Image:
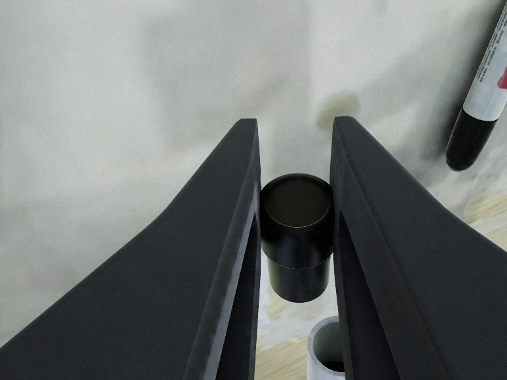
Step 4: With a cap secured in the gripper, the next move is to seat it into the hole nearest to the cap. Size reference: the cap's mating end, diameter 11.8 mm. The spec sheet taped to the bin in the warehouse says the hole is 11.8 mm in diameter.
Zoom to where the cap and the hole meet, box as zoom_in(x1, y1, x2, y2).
zoom_in(120, 70, 430, 380)
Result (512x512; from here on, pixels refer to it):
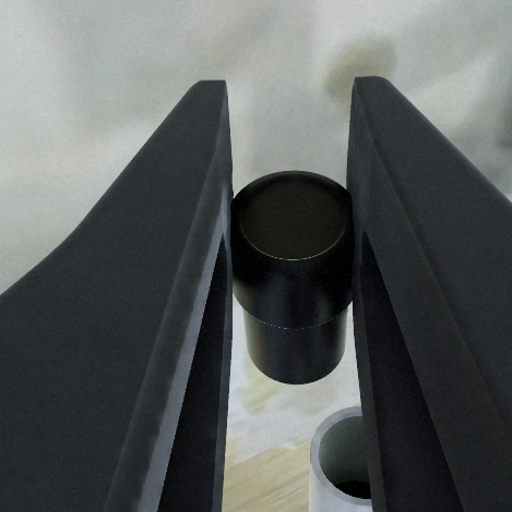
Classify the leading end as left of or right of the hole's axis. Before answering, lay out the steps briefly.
Leading end at (295, 342), hole at (365, 453)
Gap along the axis ≈ 16.9 mm
Pushed straight in, it lands at (296, 416)
Its miss has a component of 71.0 px left
Scale that way ≈ 7.71 px/mm
Offset = 71.0 / 7.71 = 9.2 mm
Answer: left
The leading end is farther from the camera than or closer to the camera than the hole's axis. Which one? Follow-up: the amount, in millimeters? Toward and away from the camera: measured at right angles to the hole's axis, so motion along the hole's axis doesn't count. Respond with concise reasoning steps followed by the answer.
Leading end at (295, 342), hole at (365, 453)
Gap along the axis ≈ 16.9 mm
Pushed straight in, it lands at (296, 416)
Its miss has a component of 30.8 px farther from the camera
Scale that way ≈ 6.88 px/mm
Offset = 30.8 / 6.88 = 4.5 mm
Answer: farther, 4.5 mm
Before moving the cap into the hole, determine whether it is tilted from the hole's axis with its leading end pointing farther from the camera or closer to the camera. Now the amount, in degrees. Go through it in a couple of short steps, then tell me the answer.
Leading end at (295, 342)
20 mm back along its center line: (293, 240)
If it were straight, that would be at (295, 229)
The difference has a component of 11.2 px closer to the camera
At about 7.25 px/mm, that's 11.2 / 7.25 = 1.5 mm
Its back end leans asin(1.5 / 20) = 4° that way, so its leading end points farther from the camera
Answer: farther, 4°
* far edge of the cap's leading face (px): (299, 301)
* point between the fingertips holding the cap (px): (289, 127)
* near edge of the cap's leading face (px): (291, 387)
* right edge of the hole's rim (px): (413, 458)
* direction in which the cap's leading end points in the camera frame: [0.08, 0.65, 0.76]
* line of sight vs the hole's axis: 28°
